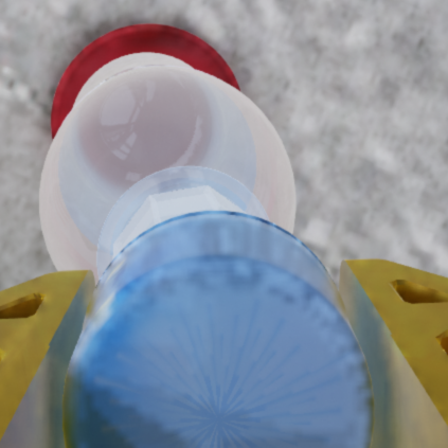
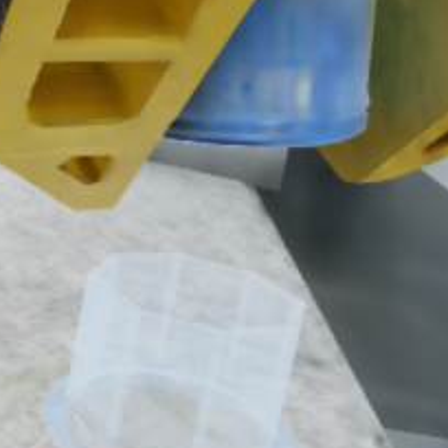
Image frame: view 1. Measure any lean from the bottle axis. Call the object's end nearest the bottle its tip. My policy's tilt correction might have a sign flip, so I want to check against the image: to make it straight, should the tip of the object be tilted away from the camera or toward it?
The tip should be tilted toward the camera.
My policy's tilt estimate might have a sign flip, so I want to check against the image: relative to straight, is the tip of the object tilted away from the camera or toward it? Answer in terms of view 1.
The tip is tilted away from the camera.
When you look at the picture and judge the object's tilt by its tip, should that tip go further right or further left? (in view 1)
The tip should go further left.
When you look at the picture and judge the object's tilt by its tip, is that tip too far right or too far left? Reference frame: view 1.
The tip is too far right.
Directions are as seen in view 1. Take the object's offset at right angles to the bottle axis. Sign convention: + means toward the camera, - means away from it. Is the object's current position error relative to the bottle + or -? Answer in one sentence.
The error is +.
